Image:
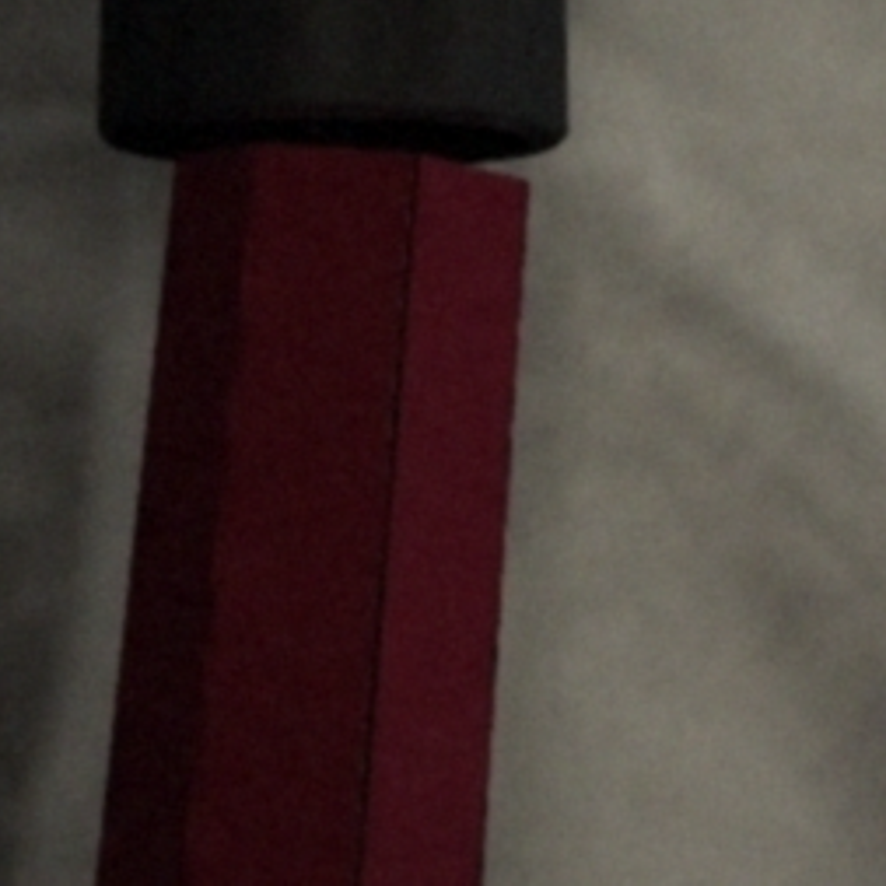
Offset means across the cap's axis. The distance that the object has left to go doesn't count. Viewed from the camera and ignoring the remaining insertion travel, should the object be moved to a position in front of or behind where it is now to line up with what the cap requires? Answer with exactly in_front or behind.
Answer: behind

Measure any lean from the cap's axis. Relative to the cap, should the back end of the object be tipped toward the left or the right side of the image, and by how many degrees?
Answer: Toward the right side, 5 degrees

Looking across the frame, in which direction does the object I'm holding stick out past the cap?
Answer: To the right.

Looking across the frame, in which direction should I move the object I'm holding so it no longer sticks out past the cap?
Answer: To the left.

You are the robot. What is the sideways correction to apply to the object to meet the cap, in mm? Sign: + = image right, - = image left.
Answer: -0.8 mm

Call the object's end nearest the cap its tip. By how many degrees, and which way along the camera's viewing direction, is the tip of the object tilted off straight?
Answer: 4° away from the camera

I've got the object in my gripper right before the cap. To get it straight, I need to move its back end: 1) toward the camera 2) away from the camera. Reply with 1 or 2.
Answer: 2

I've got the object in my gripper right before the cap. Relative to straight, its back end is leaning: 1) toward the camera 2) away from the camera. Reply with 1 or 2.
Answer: 1
